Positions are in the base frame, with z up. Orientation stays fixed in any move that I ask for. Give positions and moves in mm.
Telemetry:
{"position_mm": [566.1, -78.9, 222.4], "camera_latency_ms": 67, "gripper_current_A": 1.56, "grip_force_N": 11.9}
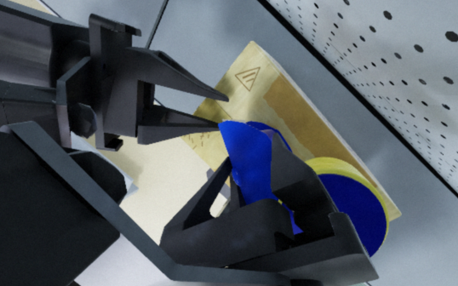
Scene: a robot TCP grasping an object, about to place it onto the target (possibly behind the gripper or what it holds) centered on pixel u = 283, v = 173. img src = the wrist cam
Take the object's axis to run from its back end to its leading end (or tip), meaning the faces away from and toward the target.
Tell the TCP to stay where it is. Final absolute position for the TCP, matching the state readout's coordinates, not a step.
[566.1, -78.9, 222.4]
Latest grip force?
11.9 N
